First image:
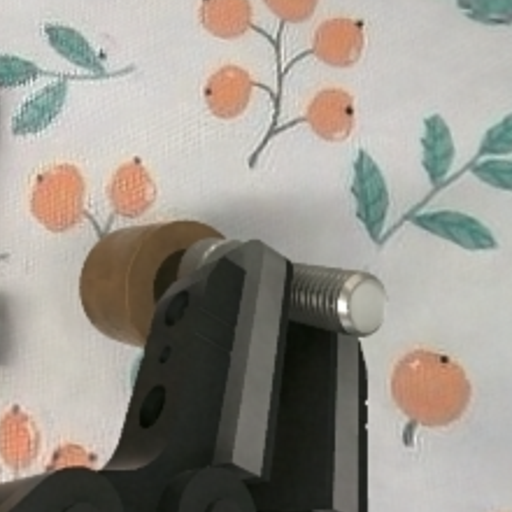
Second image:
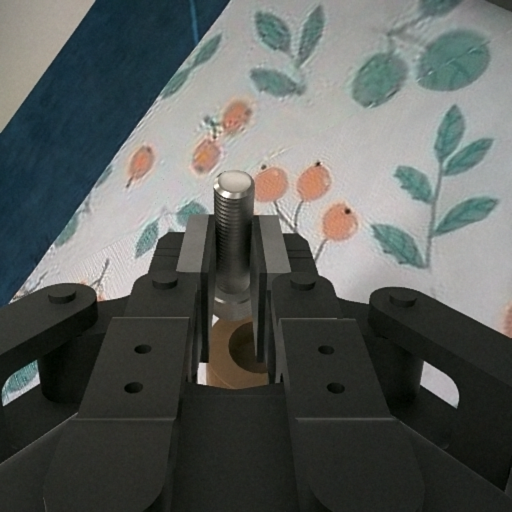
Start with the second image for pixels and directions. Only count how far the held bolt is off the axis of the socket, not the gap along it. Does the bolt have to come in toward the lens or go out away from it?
out
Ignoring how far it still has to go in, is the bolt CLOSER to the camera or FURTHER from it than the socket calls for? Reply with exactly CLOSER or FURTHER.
CLOSER
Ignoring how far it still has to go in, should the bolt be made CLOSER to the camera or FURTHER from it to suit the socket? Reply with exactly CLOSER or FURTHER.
FURTHER
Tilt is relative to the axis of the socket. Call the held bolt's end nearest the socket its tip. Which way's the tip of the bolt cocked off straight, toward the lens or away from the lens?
Away
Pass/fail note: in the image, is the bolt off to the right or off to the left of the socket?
Off to the left
